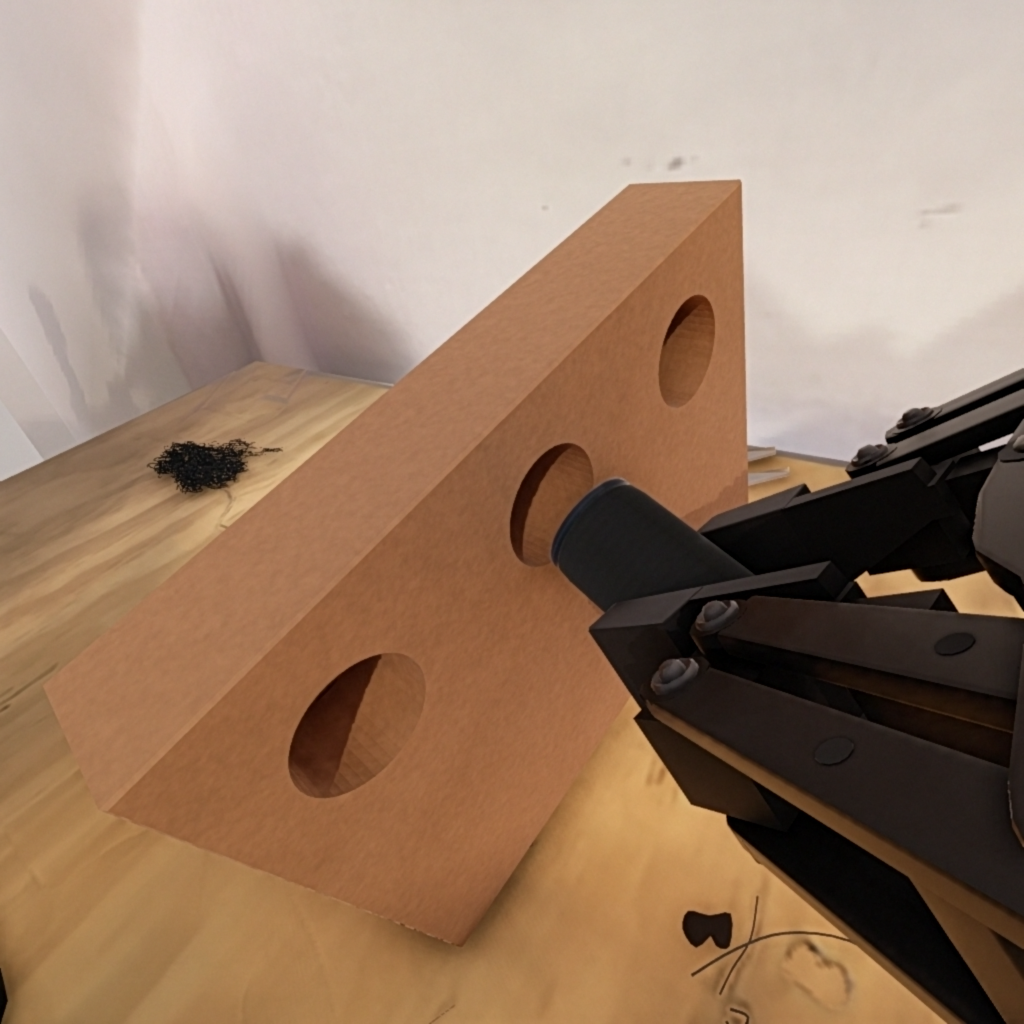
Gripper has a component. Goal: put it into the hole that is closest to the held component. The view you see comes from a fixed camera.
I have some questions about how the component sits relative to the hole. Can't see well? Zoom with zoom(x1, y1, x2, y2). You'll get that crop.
zoom(500, 370, 770, 640)
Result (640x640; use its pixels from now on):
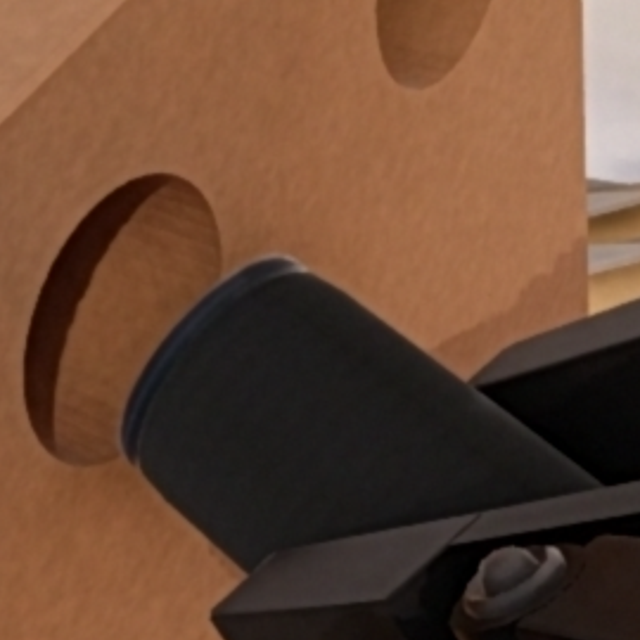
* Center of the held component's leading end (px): (209, 359)
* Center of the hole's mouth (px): (129, 323)
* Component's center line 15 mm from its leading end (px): (364, 488)
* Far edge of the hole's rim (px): (203, 353)
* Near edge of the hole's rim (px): (41, 287)
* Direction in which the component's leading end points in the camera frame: [-0.67, -0.59, 0.45]
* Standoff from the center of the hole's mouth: 6 mm
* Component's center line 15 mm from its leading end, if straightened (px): (385, 431)
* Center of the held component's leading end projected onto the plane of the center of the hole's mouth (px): (148, 335)
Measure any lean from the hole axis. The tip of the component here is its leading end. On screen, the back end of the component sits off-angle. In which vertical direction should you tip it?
Up
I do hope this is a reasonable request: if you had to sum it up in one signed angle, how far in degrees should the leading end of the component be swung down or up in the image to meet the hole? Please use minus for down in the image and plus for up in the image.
-16°
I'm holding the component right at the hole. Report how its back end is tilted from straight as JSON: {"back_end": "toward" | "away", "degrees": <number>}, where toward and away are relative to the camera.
{"back_end": "away", "degrees": 9}
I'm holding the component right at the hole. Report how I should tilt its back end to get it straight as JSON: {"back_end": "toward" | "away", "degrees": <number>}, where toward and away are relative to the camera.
{"back_end": "toward", "degrees": 9}
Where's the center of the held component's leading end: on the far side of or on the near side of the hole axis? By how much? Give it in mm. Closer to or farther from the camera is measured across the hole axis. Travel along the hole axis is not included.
Far side, 3 mm
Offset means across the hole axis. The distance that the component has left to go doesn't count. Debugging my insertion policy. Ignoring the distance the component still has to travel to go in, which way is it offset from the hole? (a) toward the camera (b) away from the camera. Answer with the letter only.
b
